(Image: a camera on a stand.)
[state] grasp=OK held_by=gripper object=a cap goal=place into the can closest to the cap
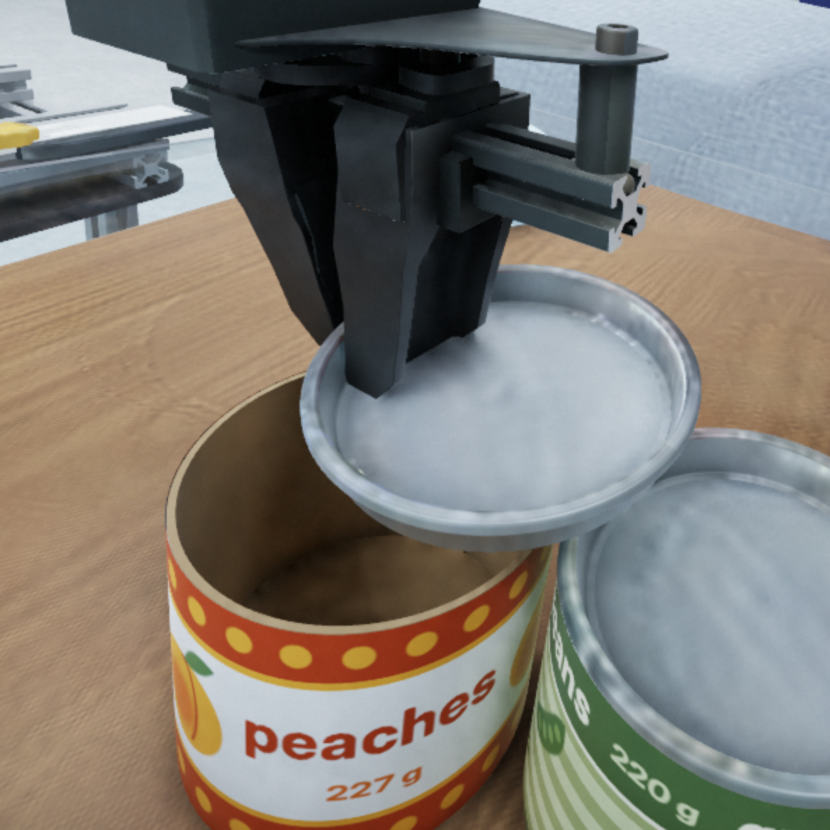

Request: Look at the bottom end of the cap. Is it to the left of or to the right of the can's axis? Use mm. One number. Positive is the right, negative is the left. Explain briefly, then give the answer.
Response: Lower end at (510, 404), can at (383, 464)
Gap along the axis ≈ 14.9 mm
Pushed straight in, it lands at (501, 470)
Its miss has a component of 118.6 px to the right
Scale that way ≈ 5.65 px/mm
Offset = 118.6 / 5.65 = 21.0 mm
Answer: 21.0

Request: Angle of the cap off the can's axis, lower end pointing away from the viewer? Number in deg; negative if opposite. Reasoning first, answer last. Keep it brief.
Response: Lower end at (510, 404)
10 mm back along its center line: (511, 359)
If it were straight, that would be at (517, 357)
The difference has a component of 1.9 px toward the viewer
At about 3.4 px/mm, that's 1.9 / 3.4 = 0.6 mm
Its rear end leans asin(0.6 / 10) = 3° that way, so its lower end points away from the viewer
Answer: 3

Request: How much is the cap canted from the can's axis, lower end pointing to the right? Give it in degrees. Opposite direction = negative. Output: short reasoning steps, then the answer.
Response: Lower end at (510, 404)
10 mm back along its center line: (511, 359)
If it were straight, that would be at (517, 357)
The difference has a component of 5.6 px to the left
At about 5.83 px/mm, that's 5.6 / 5.83 = 1.0 mm
Its rear end leans asin(1.0 / 10) = 6° that way, so its lower end points to the right
Answer: 6

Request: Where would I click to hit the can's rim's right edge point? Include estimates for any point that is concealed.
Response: (558, 465)

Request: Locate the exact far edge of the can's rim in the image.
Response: (405, 361)

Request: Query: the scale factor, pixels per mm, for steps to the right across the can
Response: 5.8

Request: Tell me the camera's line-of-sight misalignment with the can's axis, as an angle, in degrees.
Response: 48°
